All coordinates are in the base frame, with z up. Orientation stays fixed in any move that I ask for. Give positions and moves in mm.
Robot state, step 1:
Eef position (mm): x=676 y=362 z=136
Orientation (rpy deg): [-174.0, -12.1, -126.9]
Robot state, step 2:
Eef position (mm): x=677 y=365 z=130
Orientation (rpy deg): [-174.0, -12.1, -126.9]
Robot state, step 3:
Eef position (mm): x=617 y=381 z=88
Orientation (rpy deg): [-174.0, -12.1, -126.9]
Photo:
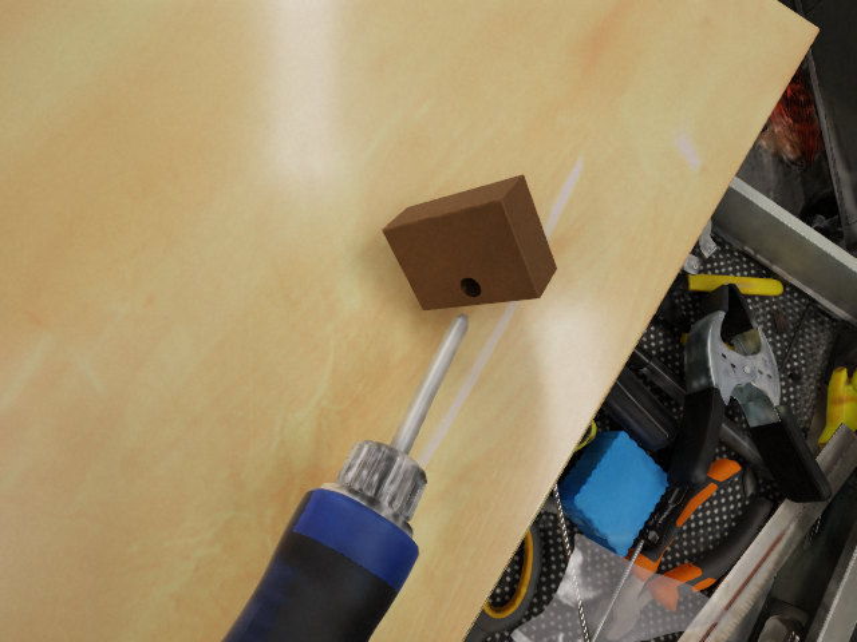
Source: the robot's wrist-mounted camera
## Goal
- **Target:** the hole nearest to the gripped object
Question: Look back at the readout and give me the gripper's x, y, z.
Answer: x=617 y=381 z=88
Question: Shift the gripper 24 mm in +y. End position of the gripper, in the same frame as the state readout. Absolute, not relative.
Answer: x=617 y=405 z=88
